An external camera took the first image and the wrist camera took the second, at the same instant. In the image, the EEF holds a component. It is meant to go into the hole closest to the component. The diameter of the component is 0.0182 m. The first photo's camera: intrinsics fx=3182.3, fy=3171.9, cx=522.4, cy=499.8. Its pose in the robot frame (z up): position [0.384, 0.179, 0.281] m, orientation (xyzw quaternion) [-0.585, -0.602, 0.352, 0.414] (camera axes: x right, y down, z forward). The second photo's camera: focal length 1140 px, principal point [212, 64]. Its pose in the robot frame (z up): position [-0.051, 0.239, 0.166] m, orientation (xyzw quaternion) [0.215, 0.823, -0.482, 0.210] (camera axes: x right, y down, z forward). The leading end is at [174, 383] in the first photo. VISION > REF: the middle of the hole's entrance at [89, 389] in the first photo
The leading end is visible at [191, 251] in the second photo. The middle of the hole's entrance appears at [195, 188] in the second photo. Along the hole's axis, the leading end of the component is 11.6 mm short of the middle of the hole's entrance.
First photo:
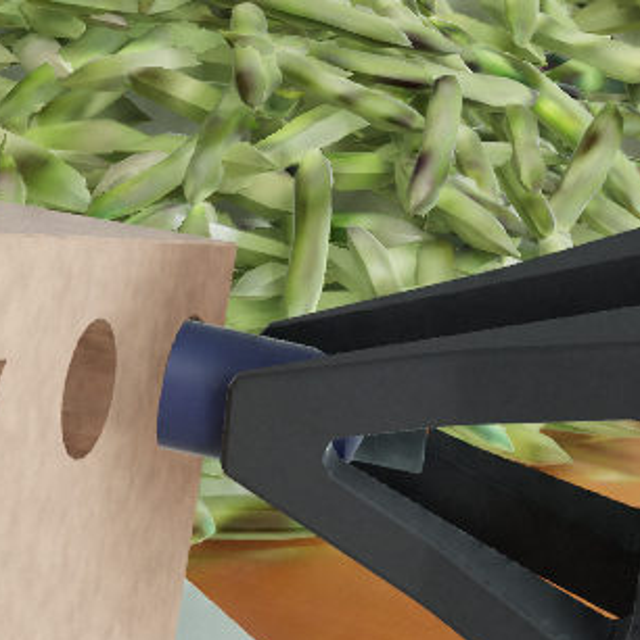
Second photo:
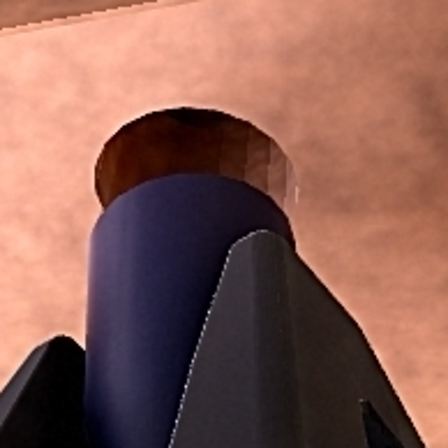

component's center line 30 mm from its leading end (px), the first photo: [384, 428]
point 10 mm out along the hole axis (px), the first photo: [156, 402]
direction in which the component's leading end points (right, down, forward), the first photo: [-0.98, -0.21, 0.06]
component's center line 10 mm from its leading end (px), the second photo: [196, 339]
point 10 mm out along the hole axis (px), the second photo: [184, 262]
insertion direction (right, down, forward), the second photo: [0.09, -0.58, 0.81]
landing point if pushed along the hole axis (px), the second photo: [204, 165]
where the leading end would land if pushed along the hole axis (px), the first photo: [96, 369]
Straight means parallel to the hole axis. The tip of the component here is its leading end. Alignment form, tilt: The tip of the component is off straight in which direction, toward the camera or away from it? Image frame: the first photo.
The tip is off straight by 8° toward the camera.
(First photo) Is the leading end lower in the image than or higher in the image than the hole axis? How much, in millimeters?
higher, 2.9 mm
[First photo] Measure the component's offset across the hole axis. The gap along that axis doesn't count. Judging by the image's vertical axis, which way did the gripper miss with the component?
Up
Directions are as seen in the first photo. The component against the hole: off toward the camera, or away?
away
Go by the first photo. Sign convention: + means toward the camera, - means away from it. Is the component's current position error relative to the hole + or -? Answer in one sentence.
The error is -.
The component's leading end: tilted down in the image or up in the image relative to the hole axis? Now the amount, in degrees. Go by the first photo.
up, 1°
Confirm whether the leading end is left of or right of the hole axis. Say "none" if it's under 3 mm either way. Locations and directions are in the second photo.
none
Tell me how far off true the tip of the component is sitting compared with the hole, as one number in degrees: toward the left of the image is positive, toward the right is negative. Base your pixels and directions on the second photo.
8°
